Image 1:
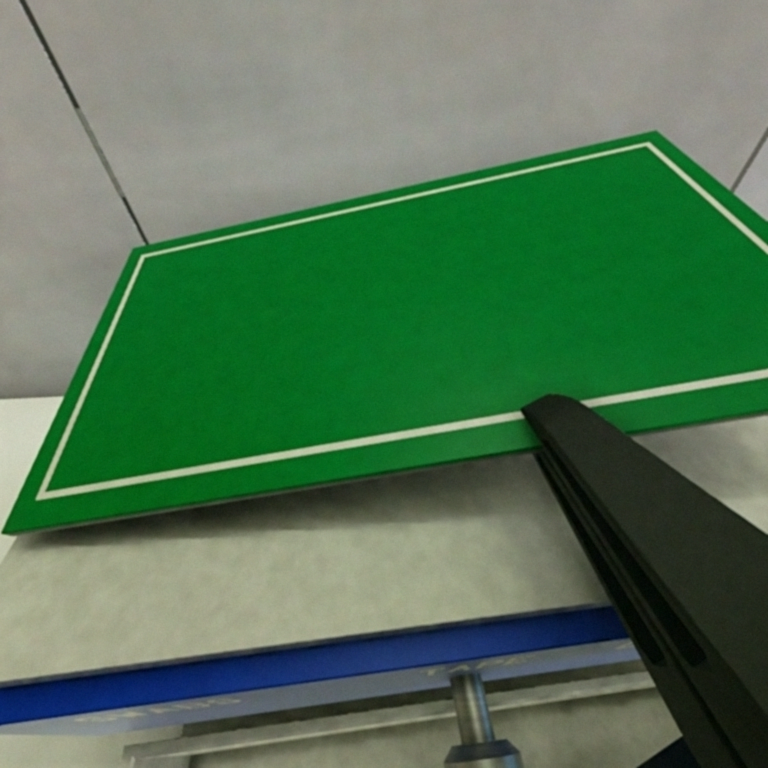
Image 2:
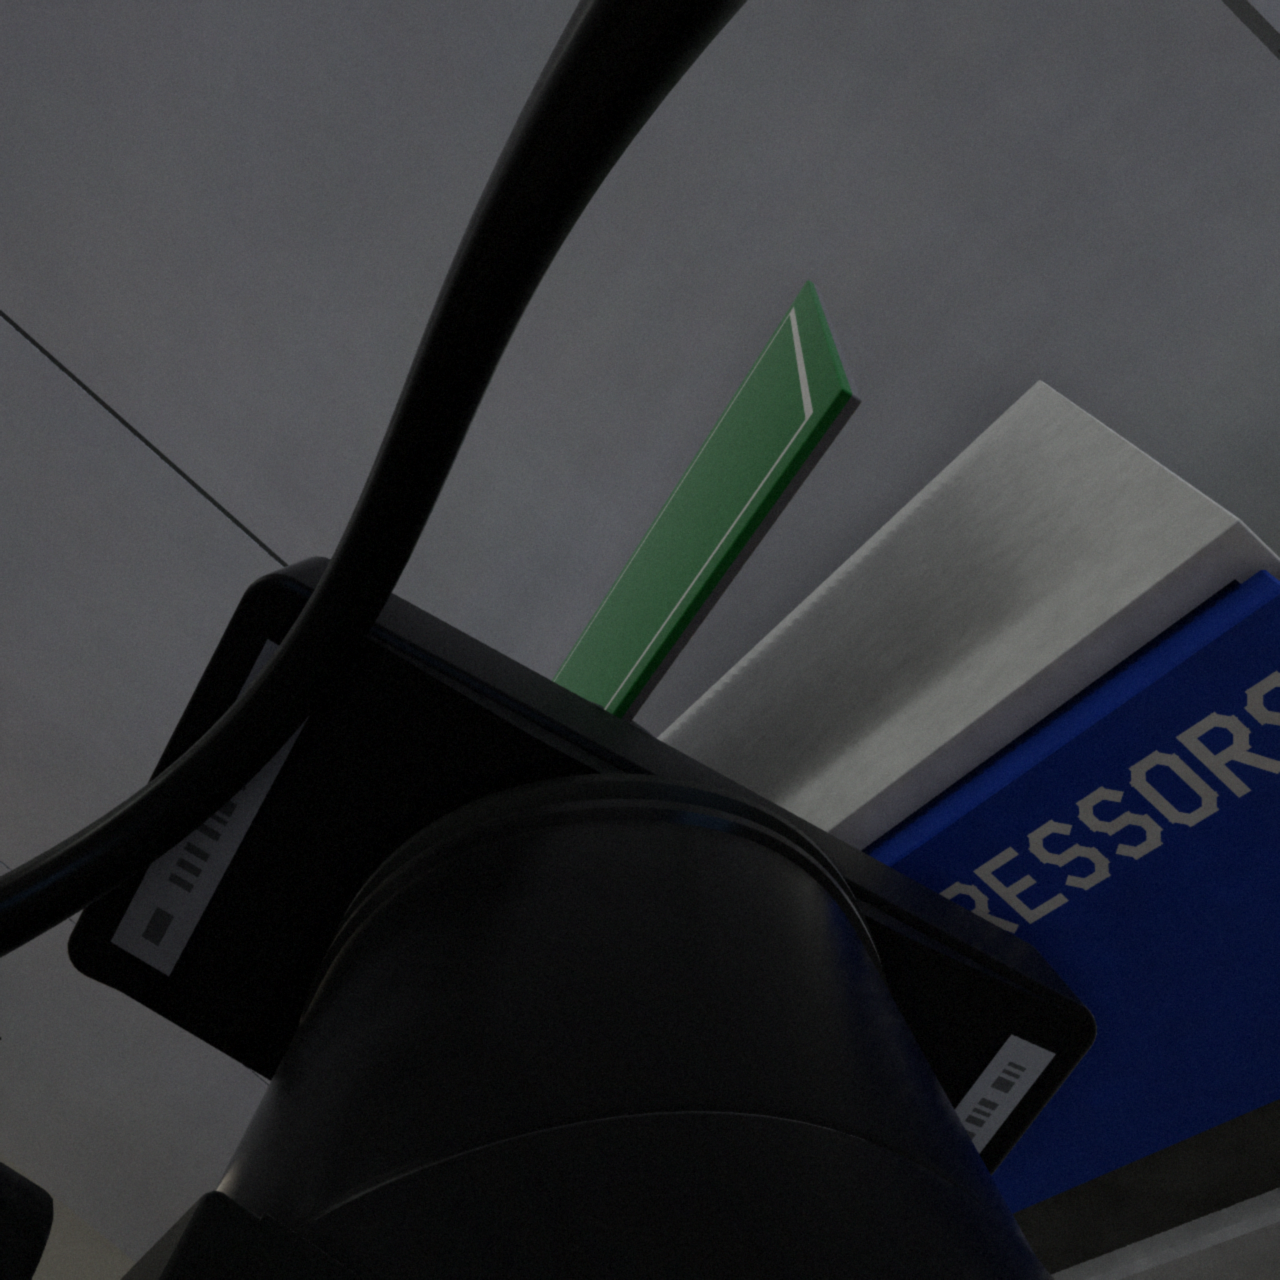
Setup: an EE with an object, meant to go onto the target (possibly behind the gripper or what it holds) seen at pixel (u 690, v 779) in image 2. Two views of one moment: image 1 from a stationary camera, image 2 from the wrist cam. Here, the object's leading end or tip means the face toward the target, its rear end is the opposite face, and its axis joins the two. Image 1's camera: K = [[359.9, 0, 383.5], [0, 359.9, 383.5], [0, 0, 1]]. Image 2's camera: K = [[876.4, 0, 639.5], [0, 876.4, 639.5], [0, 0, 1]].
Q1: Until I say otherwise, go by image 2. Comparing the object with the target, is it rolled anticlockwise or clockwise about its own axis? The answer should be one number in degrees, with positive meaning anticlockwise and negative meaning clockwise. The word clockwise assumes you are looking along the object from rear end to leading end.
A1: -1
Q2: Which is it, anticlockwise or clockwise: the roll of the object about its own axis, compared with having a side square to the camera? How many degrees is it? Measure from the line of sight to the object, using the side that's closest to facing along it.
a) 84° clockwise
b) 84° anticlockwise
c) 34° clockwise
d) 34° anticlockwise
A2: c
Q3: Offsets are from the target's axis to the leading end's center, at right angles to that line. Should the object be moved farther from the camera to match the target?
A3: No
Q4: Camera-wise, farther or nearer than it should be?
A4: Farther
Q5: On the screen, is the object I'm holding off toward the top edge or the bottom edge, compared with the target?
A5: bottom
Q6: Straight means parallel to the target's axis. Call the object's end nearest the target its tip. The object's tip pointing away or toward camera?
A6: away
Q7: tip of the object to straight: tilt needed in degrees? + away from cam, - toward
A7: -4°
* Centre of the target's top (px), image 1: (420, 381)
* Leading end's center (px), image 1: (398, 298)
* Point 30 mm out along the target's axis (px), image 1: (424, 321)
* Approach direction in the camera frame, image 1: [0.03, 0.70, 0.71]
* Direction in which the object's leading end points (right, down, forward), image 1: [0.17, 0.54, 0.83]
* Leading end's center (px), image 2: (584, 699)
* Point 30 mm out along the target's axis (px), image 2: (609, 705)
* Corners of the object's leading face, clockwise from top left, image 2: (819, 287), (863, 401), (353, 1105), (478, 812)
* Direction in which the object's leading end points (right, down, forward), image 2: [0.86, 0.49, 0.15]
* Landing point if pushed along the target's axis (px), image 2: (677, 782)
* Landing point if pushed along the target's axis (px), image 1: (398, 371)
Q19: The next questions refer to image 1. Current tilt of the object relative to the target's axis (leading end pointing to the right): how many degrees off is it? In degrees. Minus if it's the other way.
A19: 7
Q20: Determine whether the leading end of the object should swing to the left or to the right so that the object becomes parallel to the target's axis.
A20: Left
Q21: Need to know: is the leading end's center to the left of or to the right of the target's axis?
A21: Left
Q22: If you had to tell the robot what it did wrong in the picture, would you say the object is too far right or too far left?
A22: I'd say it's too far left.
